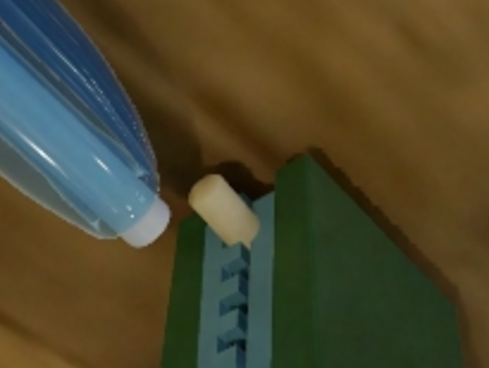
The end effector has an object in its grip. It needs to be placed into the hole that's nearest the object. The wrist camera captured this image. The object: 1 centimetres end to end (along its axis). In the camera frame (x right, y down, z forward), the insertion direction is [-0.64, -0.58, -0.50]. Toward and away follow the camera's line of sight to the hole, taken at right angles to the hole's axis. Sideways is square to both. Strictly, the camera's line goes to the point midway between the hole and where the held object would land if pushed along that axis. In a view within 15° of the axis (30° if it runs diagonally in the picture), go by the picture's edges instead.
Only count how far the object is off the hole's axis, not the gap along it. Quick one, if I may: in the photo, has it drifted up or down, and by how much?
Up, 5.3 mm

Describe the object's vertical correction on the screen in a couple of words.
Move it down

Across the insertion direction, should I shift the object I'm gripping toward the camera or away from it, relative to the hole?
I should shift it toward the camera.

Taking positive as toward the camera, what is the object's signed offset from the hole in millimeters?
-7.9 mm

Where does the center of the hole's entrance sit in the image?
(150, 226)

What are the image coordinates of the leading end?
(202, 187)

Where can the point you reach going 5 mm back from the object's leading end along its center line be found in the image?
(238, 226)

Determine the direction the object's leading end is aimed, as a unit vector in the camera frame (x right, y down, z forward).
[-0.62, -0.65, -0.43]

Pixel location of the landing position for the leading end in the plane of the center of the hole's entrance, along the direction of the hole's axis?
(160, 146)
